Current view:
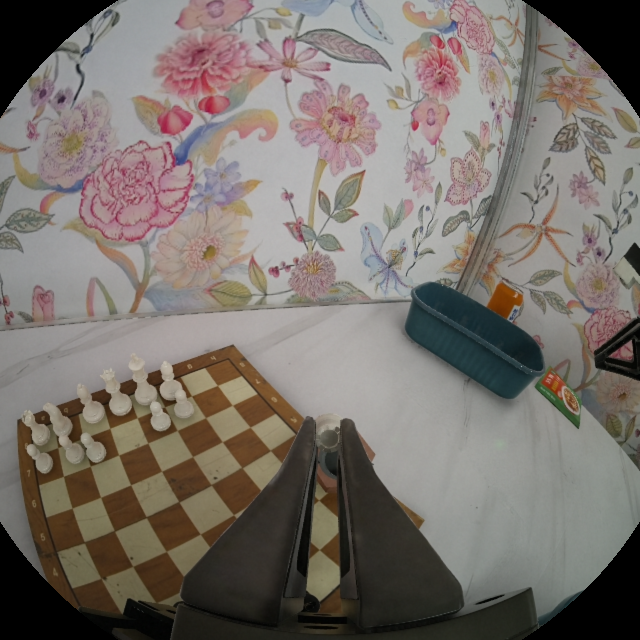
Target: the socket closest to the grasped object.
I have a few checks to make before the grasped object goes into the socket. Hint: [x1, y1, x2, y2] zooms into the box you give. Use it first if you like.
[280, 350, 420, 490]
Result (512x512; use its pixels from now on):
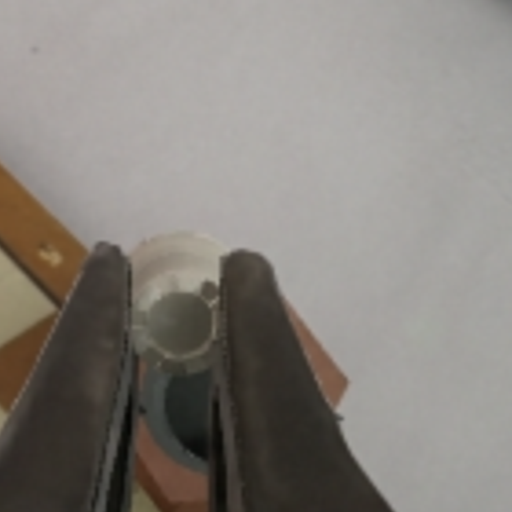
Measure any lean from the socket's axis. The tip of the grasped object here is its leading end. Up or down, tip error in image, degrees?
Up 17°
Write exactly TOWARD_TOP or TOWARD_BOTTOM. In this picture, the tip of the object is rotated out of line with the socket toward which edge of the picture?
TOWARD_TOP
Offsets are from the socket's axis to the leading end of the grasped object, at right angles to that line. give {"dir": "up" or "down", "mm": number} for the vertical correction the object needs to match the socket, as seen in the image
{"dir": "down", "mm": 9}
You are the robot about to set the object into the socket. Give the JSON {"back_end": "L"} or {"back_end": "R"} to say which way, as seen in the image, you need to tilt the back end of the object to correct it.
{"back_end": "L"}
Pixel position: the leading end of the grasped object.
(180, 299)
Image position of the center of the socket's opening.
(225, 395)
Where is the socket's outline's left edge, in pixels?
(153, 397)
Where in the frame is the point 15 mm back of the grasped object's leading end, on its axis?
(180, 313)
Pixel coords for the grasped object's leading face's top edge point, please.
(179, 230)
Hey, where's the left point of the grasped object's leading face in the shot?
(109, 302)
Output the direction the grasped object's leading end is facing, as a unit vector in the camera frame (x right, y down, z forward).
[0.03, 0.32, 0.95]
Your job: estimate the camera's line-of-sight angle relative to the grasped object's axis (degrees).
6
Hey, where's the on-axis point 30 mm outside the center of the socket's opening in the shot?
(209, 374)
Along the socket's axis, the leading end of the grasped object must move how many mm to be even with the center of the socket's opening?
Hard to tell from nearly end-on: about 27 to 44 mm. A side view would help.
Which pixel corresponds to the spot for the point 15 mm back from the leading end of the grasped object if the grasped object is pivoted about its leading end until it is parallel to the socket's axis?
(165, 274)
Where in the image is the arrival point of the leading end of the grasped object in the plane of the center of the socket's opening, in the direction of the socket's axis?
(205, 340)
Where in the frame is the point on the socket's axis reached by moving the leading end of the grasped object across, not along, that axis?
(205, 369)
